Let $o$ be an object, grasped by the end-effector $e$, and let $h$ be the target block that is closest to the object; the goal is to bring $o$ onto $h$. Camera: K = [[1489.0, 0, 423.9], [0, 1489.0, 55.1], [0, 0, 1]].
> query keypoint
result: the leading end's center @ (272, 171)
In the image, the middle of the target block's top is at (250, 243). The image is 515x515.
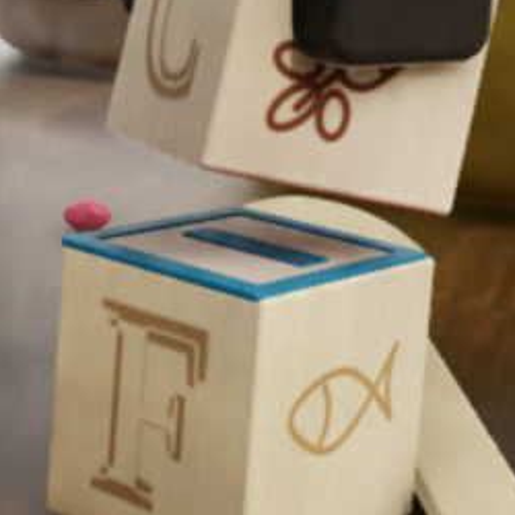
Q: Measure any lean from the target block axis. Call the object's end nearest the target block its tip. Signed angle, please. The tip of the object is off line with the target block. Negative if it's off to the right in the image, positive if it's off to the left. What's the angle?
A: 10°
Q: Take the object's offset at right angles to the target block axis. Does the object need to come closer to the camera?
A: Yes.
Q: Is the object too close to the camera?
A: No.
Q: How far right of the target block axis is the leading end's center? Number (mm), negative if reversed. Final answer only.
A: 1.8
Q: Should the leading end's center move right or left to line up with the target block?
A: Left
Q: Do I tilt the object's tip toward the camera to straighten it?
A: No.
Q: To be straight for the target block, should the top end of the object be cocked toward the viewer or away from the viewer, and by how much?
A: Toward the viewer, 7°
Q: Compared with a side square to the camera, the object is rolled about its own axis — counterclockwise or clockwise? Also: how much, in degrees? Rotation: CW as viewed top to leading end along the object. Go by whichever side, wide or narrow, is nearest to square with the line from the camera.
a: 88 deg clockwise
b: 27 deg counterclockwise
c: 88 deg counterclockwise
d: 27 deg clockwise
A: b
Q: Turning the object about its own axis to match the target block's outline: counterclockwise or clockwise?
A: Counterclockwise
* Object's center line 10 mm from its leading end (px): (293, 82)
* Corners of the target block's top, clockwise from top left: (57, 235), (238, 201), (436, 251), (266, 297)
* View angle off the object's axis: 86 deg
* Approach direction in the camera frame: [-0.08, 0.99, 0.11]
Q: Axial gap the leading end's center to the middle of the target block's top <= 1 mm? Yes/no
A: No
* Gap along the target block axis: 7.6 mm
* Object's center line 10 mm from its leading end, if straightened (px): (278, 80)
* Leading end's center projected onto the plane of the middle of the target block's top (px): (267, 240)
